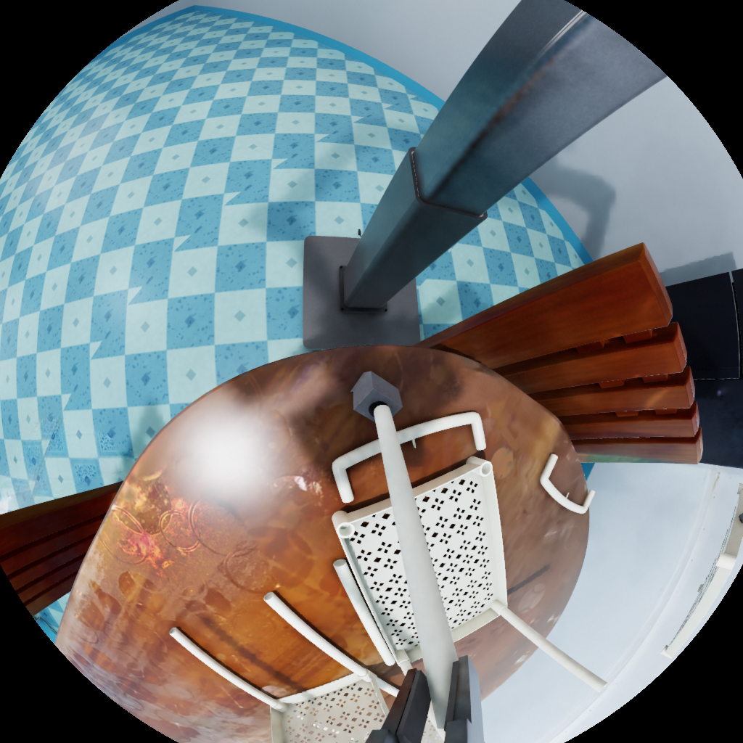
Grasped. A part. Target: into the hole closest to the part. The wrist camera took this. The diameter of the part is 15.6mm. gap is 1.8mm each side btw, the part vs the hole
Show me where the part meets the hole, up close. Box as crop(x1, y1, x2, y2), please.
crop(330, 370, 430, 470)
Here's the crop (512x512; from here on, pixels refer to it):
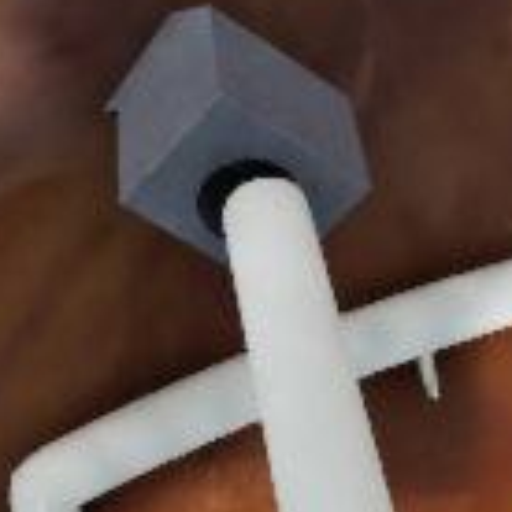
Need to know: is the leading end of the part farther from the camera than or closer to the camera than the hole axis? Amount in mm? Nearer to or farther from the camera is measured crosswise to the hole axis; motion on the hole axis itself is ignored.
Closer, 0.3 mm
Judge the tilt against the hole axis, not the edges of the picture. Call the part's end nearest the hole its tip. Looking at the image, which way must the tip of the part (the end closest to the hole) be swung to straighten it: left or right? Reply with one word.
right
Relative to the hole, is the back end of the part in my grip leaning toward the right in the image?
Yes
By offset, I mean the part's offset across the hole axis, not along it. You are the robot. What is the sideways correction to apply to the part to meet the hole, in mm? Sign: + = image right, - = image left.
-2.7 mm
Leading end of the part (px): (265, 212)
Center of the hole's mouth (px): (248, 201)
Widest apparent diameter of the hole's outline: 105 px
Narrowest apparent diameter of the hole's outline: 83 px
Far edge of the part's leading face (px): (269, 246)
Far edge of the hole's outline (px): (254, 242)
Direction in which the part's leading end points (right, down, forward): [-0.10, -0.46, 0.88]
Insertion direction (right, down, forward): [-0.06, -0.48, 0.87]
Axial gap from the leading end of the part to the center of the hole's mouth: 4.4 mm
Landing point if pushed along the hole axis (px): (263, 198)
